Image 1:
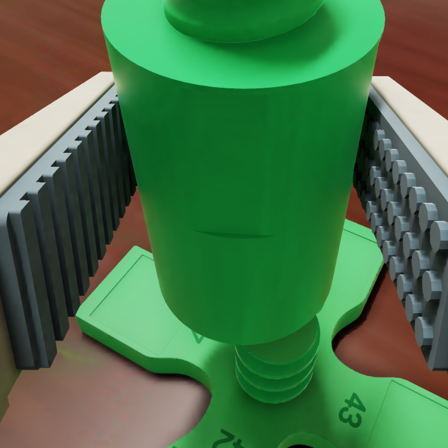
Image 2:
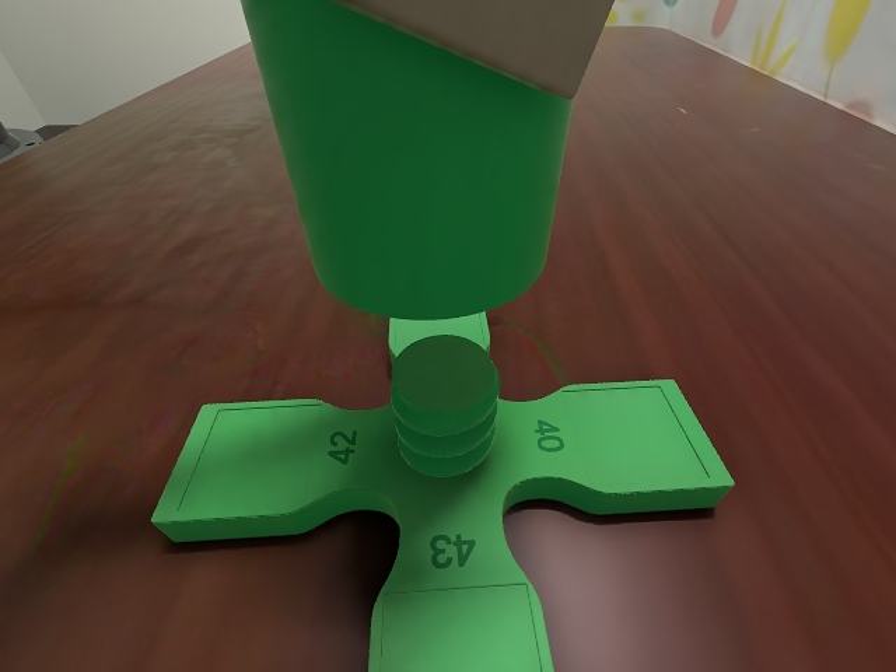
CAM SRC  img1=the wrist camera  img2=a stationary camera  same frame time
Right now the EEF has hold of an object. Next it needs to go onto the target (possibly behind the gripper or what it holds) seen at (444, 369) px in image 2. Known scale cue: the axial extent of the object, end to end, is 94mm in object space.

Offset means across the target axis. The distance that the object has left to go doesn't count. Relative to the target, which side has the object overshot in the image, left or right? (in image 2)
Left

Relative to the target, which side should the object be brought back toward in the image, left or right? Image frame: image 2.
Right

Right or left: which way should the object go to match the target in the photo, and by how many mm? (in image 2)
Right, 1.8 mm

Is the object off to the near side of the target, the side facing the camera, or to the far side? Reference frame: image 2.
far

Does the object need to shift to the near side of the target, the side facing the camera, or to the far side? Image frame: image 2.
near

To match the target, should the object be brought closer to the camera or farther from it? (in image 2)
Closer
